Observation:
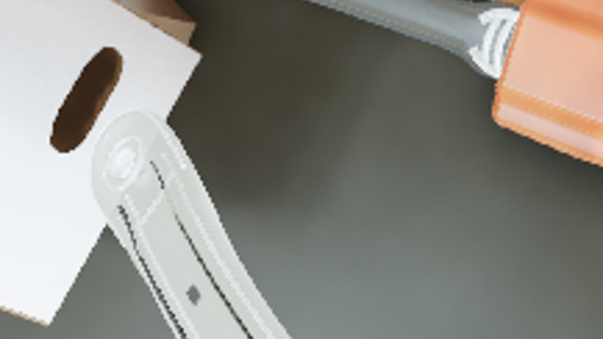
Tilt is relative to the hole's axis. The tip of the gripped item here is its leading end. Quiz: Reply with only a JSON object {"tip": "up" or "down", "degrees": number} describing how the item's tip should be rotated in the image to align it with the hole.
{"tip": "down", "degrees": 10.3}
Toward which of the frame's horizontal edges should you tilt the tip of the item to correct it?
Toward the bottom edge
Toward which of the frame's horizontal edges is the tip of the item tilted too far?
Toward the top edge
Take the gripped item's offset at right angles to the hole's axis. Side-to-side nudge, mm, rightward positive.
-2.8 mm
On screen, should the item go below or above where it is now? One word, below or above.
above
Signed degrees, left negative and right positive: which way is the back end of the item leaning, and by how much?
-5.2°
